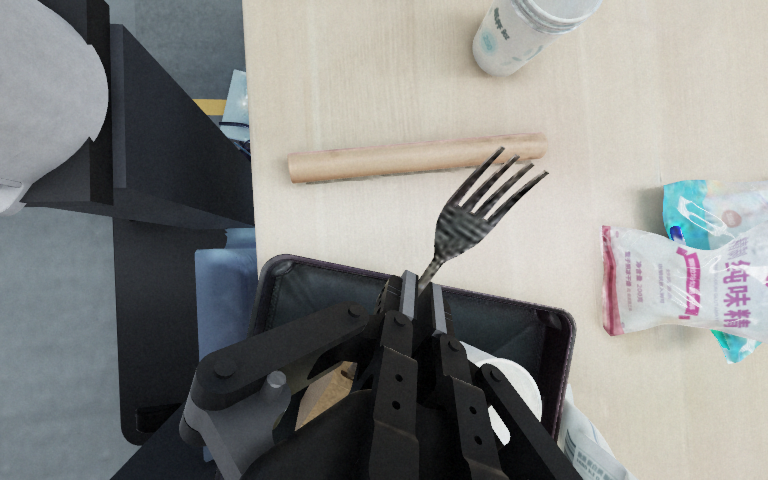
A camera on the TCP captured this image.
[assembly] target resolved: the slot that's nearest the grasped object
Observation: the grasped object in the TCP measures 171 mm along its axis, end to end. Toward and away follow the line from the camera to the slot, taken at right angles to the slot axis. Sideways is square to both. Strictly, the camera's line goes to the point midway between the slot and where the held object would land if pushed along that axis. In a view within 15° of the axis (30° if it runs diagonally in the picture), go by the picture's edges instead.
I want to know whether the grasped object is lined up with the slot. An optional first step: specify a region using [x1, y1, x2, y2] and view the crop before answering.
[290, 330, 390, 430]
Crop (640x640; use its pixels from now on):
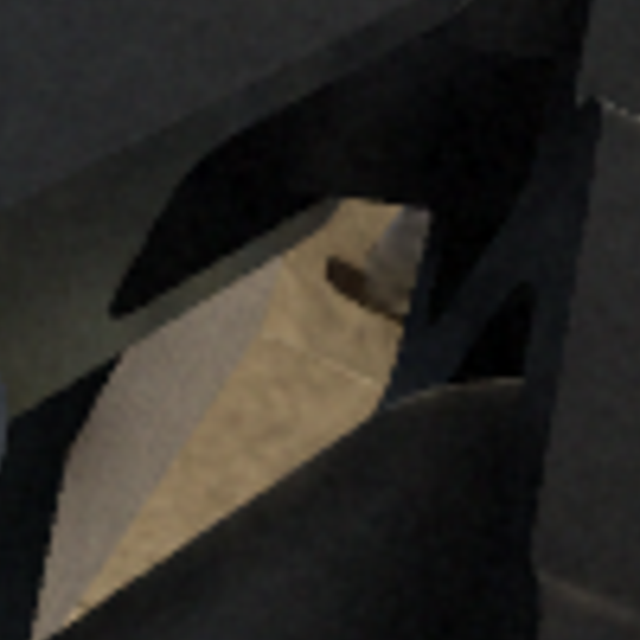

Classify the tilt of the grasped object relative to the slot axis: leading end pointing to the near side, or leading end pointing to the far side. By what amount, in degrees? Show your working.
If it were straight, the grasped object would be seen about 47° from end-on
It's seen about 35° from end-on
Its tail end leans 47 - 35 = 12° to the near side, so its leading end points to the far side
Answer: 12° to the far side

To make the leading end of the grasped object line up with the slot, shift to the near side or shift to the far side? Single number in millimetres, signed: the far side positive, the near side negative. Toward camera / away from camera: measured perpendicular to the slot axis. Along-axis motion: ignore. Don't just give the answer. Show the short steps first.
Leading end at x=389, y=304, slot at x=375, y=295
Gap along the axis ≈ 2.0 mm
Pushed straight in, it lands at x=380, y=317
Its miss has a component of 13.7 px to the near side
Scale that way ≈ 7.13 px/mm
Offset = 13.7 / 7.13 = 1.9 mm
Answer: 1.9

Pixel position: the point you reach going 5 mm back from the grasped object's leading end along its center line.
x=407, y=280

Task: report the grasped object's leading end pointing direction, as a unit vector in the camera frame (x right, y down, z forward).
[-0.43, 0.72, 0.55]

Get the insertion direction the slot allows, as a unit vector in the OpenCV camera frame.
[-0.48, 0.80, 0.36]

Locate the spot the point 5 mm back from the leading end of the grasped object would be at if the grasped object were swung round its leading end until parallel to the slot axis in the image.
x=411, y=272

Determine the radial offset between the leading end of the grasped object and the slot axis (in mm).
2.5
